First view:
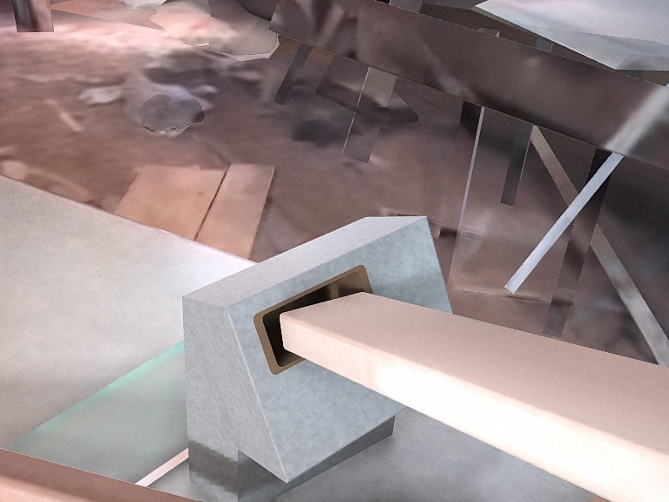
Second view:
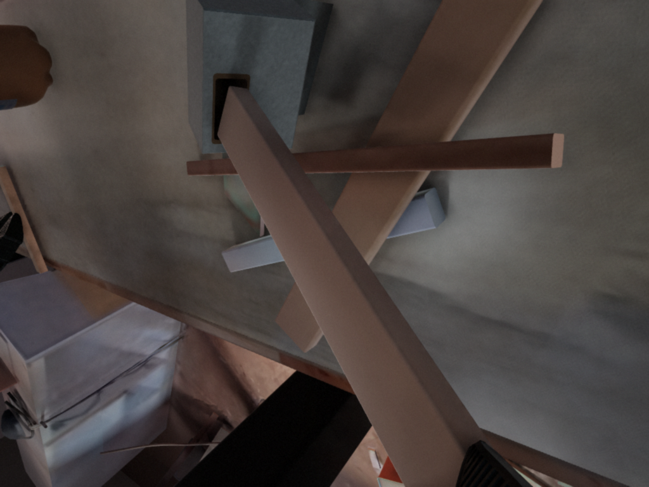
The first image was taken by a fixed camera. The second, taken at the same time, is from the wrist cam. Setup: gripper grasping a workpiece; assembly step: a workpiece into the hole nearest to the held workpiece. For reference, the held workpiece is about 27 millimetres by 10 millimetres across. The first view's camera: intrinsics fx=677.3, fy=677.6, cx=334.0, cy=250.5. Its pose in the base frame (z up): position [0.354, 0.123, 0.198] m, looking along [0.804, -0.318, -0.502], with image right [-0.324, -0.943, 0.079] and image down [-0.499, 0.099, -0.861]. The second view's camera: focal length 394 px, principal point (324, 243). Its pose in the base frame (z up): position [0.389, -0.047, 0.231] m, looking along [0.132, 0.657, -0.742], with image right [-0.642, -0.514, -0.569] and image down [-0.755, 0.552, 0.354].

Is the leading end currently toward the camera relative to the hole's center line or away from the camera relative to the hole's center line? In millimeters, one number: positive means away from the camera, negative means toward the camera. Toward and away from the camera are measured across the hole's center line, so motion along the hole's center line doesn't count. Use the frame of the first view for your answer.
+0.4
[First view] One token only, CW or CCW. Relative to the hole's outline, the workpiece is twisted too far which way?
CW
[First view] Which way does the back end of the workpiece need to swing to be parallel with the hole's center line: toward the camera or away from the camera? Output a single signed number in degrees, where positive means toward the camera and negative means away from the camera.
-1
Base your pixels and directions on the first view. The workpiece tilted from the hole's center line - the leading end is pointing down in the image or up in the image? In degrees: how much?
up, 3 degrees
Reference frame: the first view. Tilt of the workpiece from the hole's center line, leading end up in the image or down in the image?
up
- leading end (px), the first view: (325, 319)
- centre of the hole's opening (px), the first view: (319, 317)
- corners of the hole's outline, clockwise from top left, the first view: (260, 316), (358, 269), (373, 319), (278, 369)
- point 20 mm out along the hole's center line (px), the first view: (360, 327)
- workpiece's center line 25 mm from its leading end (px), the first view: (377, 337)
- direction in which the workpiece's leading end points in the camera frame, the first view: [-0.51, -0.08, 0.86]
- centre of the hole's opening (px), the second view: (230, 110)
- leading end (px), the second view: (232, 112)
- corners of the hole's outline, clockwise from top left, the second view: (215, 78), (247, 79), (242, 138), (213, 140)
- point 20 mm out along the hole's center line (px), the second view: (242, 131)
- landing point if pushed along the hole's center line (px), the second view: (230, 110)
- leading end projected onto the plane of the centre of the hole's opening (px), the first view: (321, 318)
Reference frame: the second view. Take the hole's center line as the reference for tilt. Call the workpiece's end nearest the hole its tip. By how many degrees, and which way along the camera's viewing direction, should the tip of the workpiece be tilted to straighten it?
3° away from the camera
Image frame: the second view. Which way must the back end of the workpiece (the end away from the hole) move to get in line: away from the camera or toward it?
Toward it
